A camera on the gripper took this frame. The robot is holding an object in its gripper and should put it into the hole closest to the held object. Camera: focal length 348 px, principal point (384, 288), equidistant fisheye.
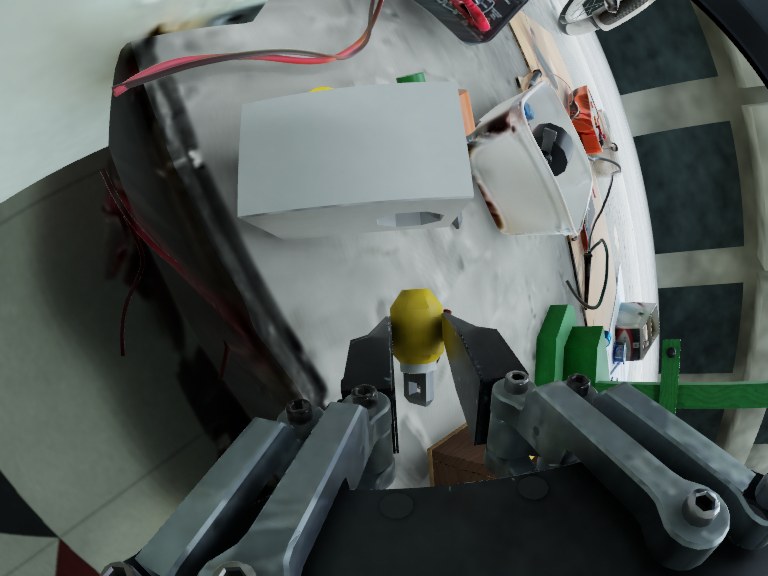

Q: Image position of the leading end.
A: (415, 288)
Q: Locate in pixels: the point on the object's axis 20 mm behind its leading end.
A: (417, 340)
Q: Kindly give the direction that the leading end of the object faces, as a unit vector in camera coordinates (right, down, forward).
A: [-0.04, -1.00, -0.01]
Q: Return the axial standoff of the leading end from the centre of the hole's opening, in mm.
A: 26.5
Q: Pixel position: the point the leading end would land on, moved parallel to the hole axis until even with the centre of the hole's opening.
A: (409, 220)
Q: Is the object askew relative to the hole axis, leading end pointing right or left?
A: right
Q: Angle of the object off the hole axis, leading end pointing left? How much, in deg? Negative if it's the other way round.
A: -2
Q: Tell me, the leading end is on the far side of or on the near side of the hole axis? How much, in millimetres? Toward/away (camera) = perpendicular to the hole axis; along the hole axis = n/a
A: 2.2 mm to the far side
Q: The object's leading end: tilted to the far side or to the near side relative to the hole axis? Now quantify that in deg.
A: 1° to the near side
